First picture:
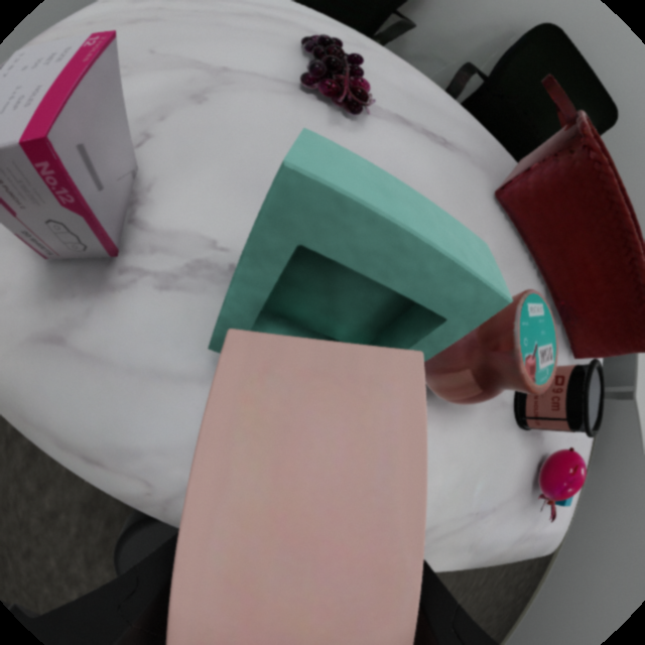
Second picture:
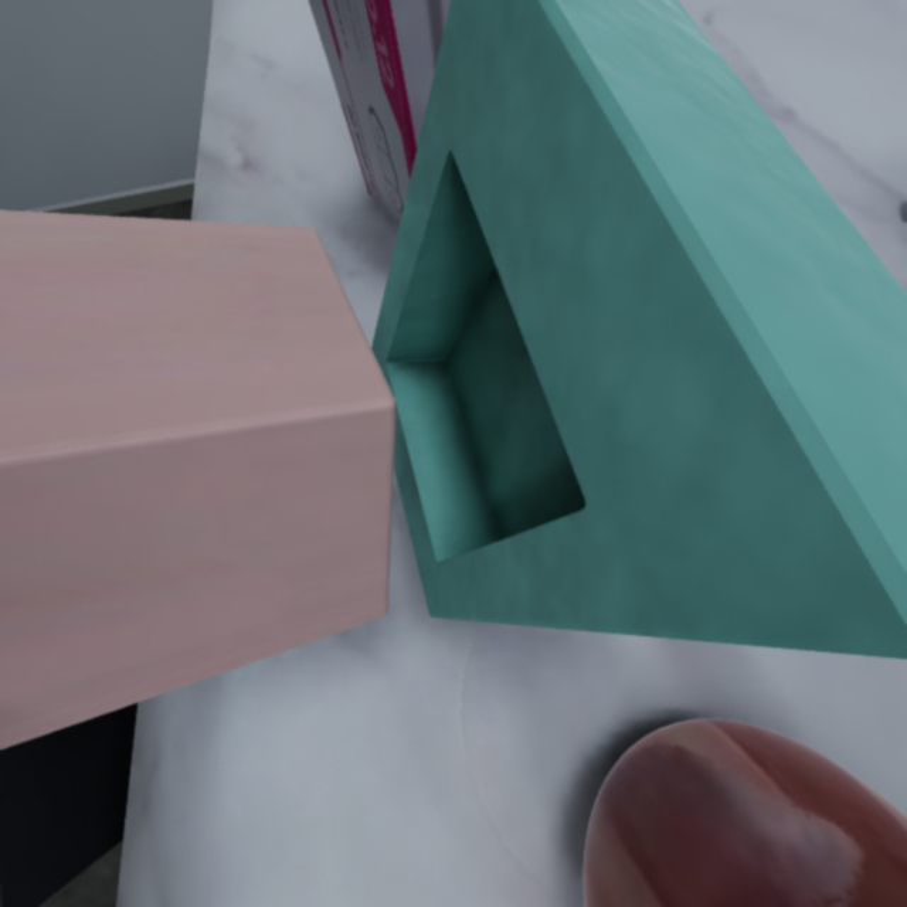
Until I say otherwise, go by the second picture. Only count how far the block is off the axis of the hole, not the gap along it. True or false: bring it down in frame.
False
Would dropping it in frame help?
No
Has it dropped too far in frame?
Yes
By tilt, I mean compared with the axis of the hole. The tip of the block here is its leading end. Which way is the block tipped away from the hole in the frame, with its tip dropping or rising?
rising
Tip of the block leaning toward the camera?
Yes
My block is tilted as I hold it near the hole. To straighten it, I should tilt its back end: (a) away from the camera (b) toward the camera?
b
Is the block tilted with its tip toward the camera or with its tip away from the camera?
It's tilted 2° with its tip toward the camera.
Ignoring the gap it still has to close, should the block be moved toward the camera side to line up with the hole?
Yes
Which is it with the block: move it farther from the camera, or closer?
Move it closer to the camera, 8.5 mm.
